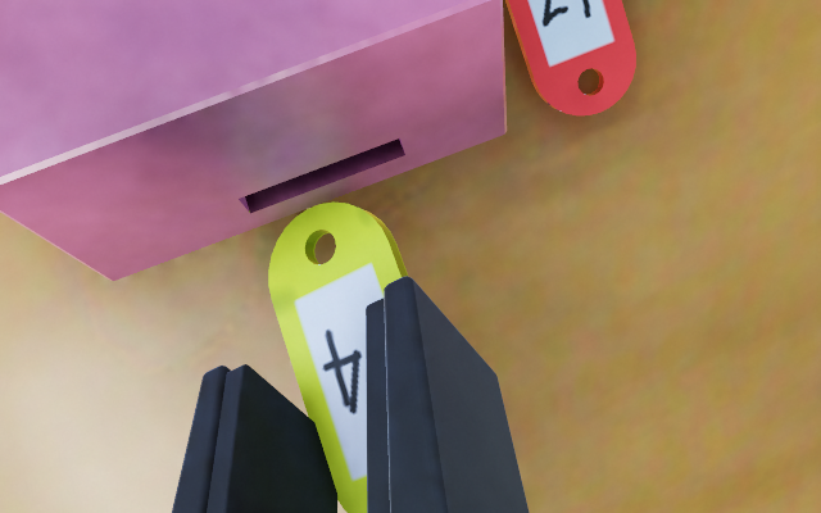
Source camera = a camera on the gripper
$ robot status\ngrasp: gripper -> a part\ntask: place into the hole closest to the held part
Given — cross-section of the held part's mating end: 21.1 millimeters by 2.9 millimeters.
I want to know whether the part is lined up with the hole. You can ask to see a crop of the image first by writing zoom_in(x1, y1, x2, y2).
zoom_in(100, 90, 420, 410)
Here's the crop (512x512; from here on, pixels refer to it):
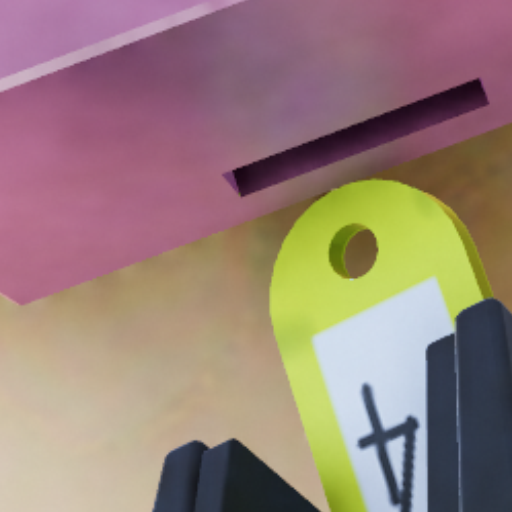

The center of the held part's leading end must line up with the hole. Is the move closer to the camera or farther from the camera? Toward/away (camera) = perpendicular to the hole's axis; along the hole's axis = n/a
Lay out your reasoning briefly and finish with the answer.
Leading end at (340, 193), hole at (358, 138)
Gap along the axis ≈ 0.1 mm
Pushed straight in, it lands at (340, 192)
Its miss has a component of 45.5 px farther from the camera
Scale that way ≈ 4.42 px/mm
Offset = 45.5 / 4.42 = 10.3 mm
Answer: Closer

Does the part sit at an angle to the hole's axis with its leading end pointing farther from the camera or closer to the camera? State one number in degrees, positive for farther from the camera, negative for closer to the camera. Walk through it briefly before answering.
If it were straight, the part would be seen about 67° from end-on
It's seen about 68° from end-on
Its back end leans 68 - 67 = 1° farther from the camera, so its leading end points closer to the camera
Answer: -1

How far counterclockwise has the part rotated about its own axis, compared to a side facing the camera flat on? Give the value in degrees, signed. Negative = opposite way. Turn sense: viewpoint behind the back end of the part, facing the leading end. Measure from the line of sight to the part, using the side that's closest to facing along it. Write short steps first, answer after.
Across its leading end, its midline runs from (295, 217) to (386, 169)
Square to the camera, that would run from (287, 210) to (392, 176)
So it's rolled about 25° counterclockwise
Answer: +25

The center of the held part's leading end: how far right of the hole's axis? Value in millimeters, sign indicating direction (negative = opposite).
-3.2

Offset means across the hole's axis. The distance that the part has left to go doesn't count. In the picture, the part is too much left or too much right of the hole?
Too much left

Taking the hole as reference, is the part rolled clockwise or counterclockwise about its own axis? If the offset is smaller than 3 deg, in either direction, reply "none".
Counterclockwise

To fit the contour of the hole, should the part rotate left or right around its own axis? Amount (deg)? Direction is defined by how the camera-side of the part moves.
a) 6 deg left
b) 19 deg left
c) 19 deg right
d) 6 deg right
c
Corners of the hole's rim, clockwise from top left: (221, 174), (481, 77), (489, 104), (240, 197)
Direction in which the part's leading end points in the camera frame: [-0.33, -0.90, 0.29]
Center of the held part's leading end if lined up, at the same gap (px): (358, 139)
